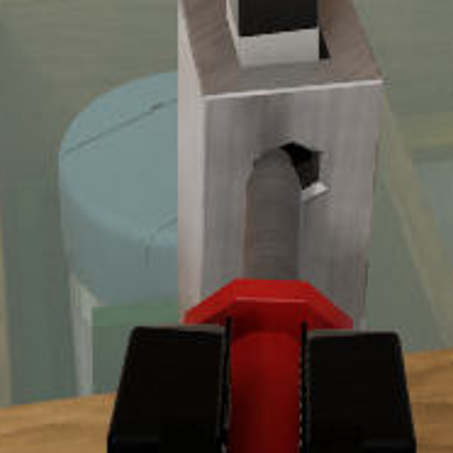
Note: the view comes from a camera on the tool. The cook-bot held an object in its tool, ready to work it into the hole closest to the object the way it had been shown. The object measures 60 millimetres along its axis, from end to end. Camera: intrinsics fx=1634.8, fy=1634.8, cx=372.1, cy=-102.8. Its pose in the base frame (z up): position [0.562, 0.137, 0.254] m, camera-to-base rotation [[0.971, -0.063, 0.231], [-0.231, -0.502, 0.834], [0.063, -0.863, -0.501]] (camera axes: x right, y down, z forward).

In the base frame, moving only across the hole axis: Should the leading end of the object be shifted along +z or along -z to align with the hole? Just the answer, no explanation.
-z
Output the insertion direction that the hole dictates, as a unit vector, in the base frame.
[0.00, 1.00, 0.00]
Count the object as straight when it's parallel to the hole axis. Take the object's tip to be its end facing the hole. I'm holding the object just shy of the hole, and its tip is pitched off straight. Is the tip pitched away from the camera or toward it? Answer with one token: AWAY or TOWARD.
AWAY
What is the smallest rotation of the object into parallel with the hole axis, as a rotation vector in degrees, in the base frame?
[0, 0, 12]
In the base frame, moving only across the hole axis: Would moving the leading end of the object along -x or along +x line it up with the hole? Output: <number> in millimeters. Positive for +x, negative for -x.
2
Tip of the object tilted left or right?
Right
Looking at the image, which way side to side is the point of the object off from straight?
Right
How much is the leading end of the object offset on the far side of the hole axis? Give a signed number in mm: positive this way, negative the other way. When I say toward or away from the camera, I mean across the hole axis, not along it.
-4
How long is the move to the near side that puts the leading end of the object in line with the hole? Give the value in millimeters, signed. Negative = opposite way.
-4
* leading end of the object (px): [274, 158]
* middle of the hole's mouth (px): [290, 174]
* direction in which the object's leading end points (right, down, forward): [-0.03, -0.51, 0.86]
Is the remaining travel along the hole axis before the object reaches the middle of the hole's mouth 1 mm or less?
yes
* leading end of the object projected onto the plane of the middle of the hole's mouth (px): [273, 153]
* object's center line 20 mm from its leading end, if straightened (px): [310, 285]
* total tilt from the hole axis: 12 degrees
